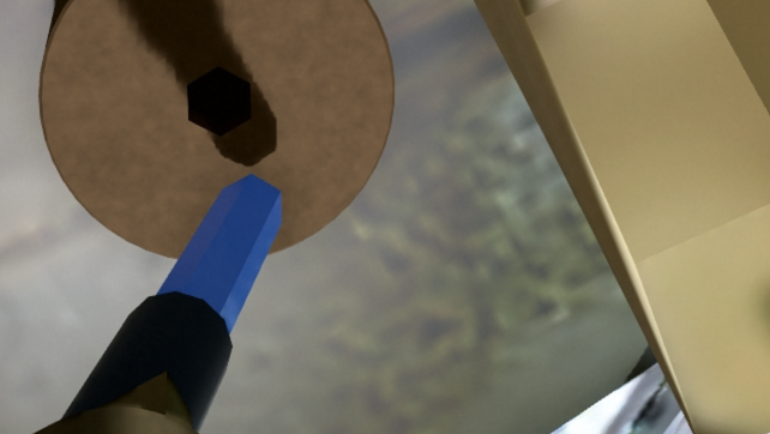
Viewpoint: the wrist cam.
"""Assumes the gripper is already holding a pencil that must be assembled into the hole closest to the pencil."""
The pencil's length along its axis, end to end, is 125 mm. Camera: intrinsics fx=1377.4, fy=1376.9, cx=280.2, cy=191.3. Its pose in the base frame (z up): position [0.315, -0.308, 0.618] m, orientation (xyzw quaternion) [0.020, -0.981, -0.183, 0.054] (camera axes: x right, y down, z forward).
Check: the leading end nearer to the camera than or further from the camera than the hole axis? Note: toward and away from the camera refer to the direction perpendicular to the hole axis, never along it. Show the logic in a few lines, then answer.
Leading end at (252, 206), hole at (219, 101)
Gap along the axis ≈ 14.4 mm
Pushed straight in, it lands at (244, 169)
Its miss has a component of 71.5 px further from the camera
Scale that way ≈ 6.49 px/mm
Offset = 71.5 / 6.49 = 11.0 mm
So: Further
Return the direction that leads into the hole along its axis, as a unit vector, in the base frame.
[0.00, 0.00, -1.00]
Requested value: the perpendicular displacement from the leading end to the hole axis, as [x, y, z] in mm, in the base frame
[4.1, -10.3, 0.0]
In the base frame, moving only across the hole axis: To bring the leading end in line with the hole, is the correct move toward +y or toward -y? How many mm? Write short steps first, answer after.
Move to the right ≈ -1.6 mm, along [-0.97, -0.24, 0.00]
Move further from the camera ≈ -11.0 mm, along [-0.24, 0.97, 0.00]
y: -1.6 × -0.24 + -11.0 × 0.97 = -10.3 mm
So: -y, 10.3 mm
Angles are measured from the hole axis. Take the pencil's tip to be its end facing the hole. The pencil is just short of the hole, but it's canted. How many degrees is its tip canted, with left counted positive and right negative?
-14°
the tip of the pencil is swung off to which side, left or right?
right
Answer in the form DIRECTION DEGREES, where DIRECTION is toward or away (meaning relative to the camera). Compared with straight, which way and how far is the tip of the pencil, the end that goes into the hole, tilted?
away 5
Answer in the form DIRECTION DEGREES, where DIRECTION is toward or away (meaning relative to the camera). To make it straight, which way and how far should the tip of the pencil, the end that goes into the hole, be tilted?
toward 5
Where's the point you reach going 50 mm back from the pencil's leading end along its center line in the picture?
(166, 363)
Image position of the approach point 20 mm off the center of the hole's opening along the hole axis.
(228, 147)
